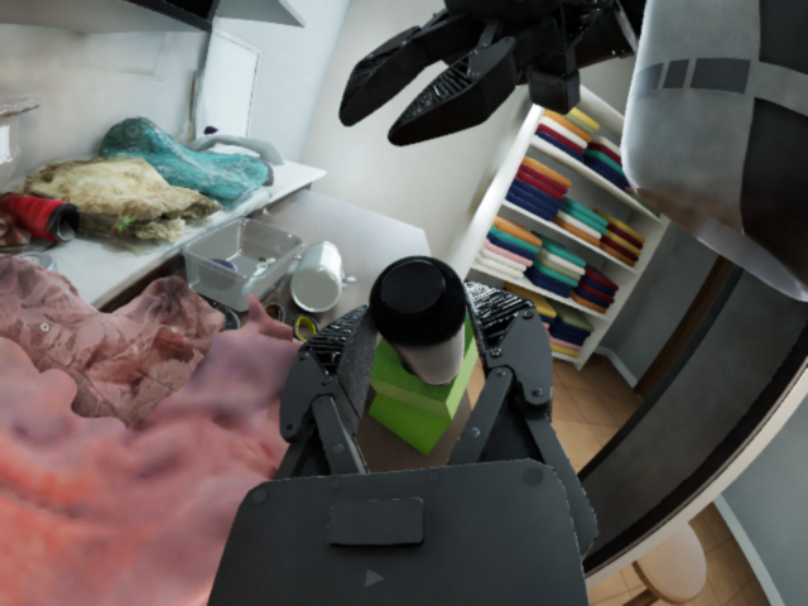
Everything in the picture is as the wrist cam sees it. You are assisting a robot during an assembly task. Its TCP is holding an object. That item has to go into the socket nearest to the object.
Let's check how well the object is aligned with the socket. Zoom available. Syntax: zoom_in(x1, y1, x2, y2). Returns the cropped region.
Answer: zoom_in(340, 200, 600, 460)
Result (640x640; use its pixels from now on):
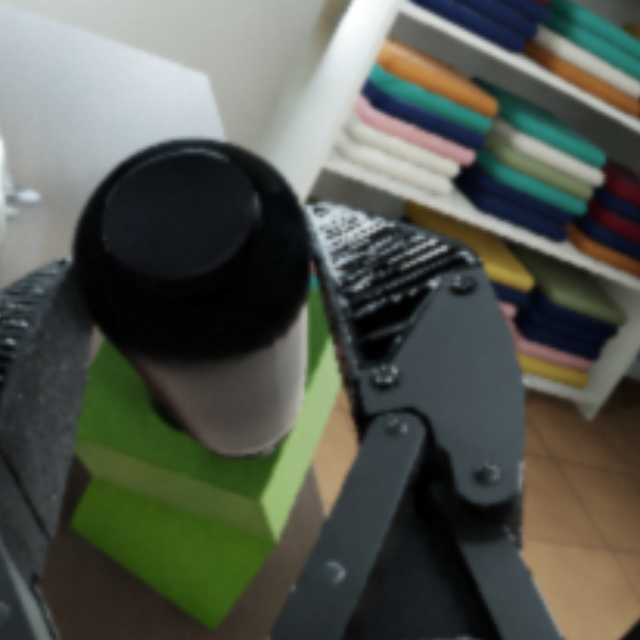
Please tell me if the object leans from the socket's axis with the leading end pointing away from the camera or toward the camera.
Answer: away
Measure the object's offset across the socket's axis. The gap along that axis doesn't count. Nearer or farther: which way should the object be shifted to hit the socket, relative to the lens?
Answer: Farther
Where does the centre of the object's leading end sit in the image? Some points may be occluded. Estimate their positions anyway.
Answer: [242, 405]
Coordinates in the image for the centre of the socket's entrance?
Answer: [206, 376]
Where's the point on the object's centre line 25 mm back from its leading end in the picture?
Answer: [234, 382]
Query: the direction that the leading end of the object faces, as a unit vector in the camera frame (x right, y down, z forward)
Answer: [0.18, 0.43, 0.88]
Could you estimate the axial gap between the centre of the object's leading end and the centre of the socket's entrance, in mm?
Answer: 5.0 mm
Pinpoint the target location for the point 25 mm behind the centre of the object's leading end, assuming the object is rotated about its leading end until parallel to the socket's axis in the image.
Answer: [229, 368]
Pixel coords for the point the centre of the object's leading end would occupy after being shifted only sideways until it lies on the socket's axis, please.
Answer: [203, 369]
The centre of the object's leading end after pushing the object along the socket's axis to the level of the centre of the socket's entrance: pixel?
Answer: [244, 411]
